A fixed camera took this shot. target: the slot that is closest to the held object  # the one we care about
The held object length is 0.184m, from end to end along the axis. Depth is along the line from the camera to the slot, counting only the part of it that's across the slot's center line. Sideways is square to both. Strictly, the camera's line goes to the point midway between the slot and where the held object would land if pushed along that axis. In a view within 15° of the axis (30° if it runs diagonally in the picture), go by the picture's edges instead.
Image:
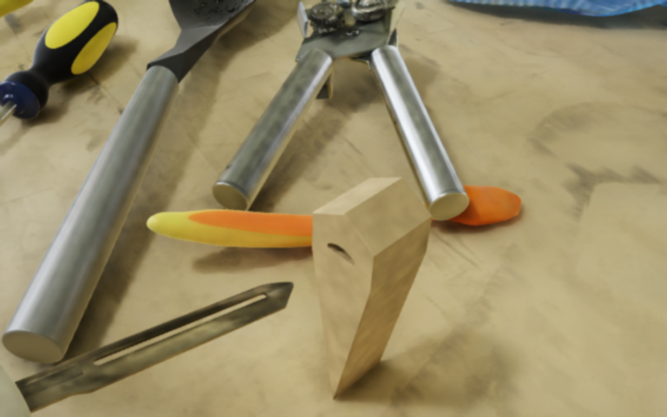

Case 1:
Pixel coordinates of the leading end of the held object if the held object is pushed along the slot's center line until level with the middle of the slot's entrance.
[340, 252]

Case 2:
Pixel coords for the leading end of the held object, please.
[292, 284]

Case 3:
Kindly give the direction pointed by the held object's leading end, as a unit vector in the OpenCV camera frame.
[0.69, -0.25, 0.67]

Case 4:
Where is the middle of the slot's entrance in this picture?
[341, 252]

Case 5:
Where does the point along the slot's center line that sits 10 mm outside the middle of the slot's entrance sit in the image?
[314, 269]

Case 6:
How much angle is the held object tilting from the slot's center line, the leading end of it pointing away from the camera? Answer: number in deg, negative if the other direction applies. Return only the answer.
10
